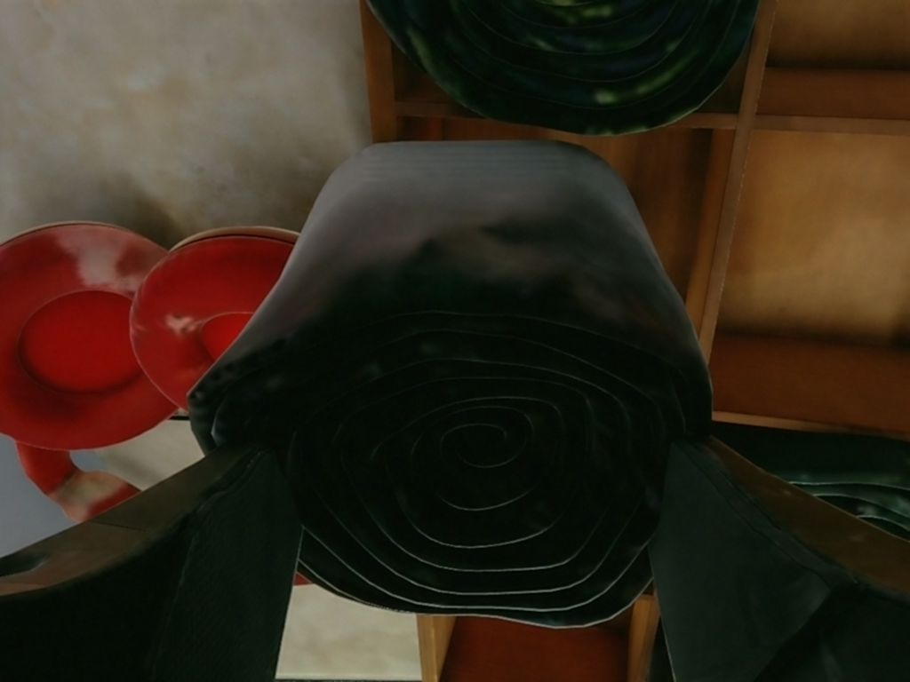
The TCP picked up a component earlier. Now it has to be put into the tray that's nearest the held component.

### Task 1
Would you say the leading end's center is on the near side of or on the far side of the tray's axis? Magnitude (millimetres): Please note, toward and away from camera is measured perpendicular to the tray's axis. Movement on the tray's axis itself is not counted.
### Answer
Far side, 5.1 mm

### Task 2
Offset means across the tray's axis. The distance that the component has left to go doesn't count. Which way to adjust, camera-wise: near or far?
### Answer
Near.

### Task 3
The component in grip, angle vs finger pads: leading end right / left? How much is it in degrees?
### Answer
0 deg

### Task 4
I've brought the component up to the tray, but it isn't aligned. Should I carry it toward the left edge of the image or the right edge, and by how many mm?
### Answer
The right edge, 18.0 mm

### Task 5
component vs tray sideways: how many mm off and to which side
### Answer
18.0 mm, left

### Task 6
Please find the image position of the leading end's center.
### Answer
(472, 292)

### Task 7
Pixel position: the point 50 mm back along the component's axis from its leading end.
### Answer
(470, 419)

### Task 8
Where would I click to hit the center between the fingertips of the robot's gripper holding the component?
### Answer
(476, 401)

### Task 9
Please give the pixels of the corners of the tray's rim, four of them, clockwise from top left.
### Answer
(395, 113), (740, 128), (687, 408), (414, 376)

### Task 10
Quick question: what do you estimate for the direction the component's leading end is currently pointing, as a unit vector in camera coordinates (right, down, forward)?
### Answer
[0.03, -0.57, 0.82]

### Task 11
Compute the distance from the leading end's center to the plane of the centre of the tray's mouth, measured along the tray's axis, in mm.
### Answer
14.5 mm

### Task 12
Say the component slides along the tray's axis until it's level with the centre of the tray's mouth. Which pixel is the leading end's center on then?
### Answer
(483, 266)

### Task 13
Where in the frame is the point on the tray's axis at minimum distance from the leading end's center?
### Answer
(544, 298)

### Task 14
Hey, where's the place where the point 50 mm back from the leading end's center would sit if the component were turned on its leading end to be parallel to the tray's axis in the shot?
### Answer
(421, 413)
